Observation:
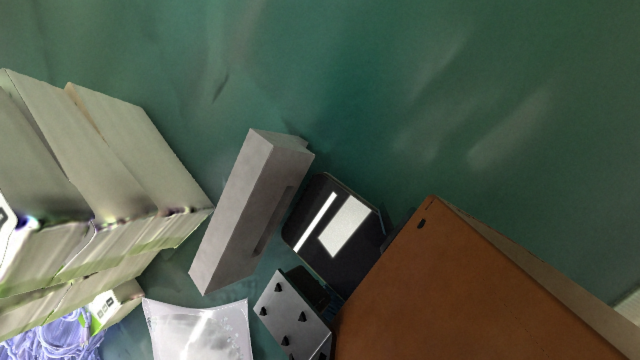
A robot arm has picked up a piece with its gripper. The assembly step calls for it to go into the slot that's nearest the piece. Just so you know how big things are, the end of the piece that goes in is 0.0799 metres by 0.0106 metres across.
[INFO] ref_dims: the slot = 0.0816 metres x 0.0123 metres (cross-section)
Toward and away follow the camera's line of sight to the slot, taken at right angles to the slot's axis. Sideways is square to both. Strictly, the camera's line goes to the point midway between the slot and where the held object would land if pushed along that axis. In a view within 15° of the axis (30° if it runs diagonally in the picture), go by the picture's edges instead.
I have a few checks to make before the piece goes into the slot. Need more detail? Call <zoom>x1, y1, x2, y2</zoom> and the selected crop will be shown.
<zoom>180, 120, 410, 350</zoom>
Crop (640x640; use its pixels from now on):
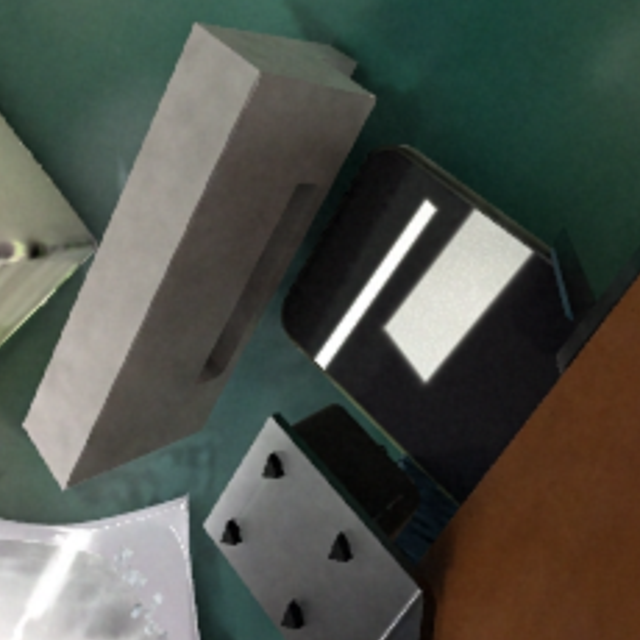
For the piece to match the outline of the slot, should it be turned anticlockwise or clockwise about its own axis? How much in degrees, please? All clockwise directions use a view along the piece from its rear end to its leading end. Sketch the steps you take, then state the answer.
Across its leading end, its midline runs from (285, 306) to (378, 145)
Matched to the slot, that would run from (286, 306) to (378, 145)
So it's rolled about 1° clockwise
So: 1 degree anticlockwise
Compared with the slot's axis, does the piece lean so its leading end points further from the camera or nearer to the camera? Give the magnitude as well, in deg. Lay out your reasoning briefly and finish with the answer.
If it were straight, the piece would be seen about 62° from end-on
It's seen about 66° from end-on
Its rear end leans 66 - 62 = 4° further from the camera, so its leading end points nearer to the camera
So: 4 degrees nearer
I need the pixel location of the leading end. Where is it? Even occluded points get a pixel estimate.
(330, 229)
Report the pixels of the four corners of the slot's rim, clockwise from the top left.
(297, 182), (322, 183), (221, 376), (193, 385)
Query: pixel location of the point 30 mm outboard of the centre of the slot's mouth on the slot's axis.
(316, 348)
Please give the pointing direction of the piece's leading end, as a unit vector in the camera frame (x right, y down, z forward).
[-0.73, -0.56, 0.40]
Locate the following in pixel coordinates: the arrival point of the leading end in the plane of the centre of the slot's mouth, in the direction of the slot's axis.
(324, 224)
